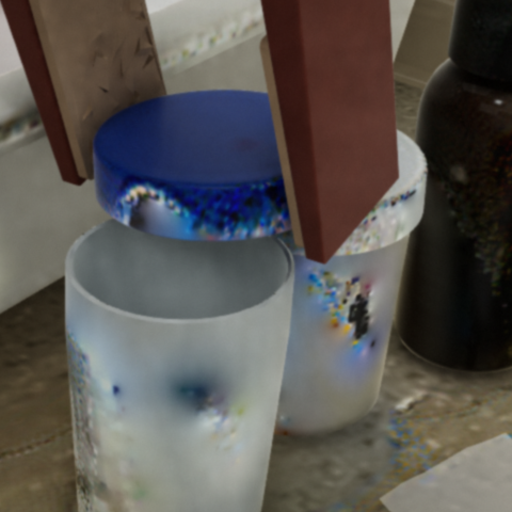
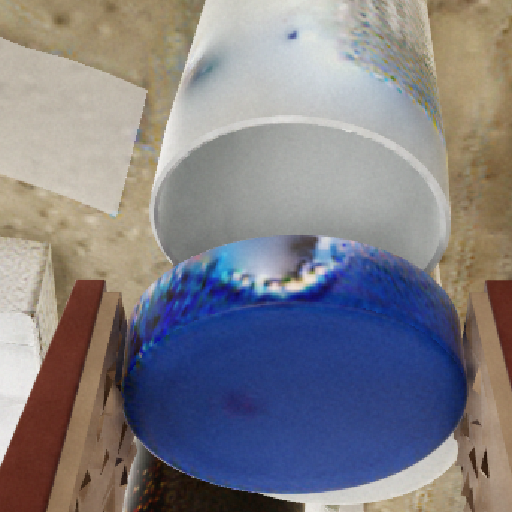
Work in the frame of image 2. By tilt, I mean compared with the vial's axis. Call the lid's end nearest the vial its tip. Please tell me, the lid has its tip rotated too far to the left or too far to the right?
Too far to the left.
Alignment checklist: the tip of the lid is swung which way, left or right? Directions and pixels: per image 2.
left
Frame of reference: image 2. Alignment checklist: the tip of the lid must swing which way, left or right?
right
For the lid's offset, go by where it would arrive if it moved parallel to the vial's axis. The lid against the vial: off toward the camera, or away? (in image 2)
away
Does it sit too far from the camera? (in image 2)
Yes.
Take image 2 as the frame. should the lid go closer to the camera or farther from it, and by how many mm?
closer to the camera, 9.7 mm
